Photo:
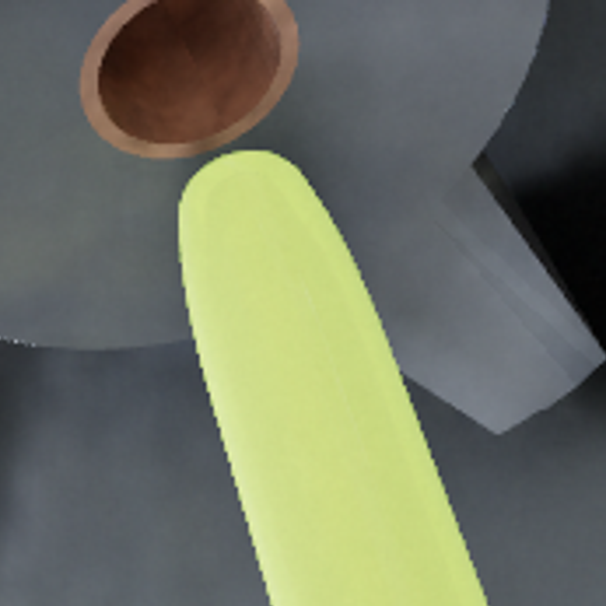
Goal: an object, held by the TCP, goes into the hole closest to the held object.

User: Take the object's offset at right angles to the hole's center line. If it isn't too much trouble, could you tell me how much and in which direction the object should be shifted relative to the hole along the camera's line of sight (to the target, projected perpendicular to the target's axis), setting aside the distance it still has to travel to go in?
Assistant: 8 mm toward the camera
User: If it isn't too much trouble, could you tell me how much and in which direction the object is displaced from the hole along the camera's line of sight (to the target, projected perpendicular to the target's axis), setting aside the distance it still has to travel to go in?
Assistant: 8 mm away from the camera
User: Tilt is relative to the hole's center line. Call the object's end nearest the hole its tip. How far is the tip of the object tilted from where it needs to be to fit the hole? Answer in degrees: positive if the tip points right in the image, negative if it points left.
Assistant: +5°
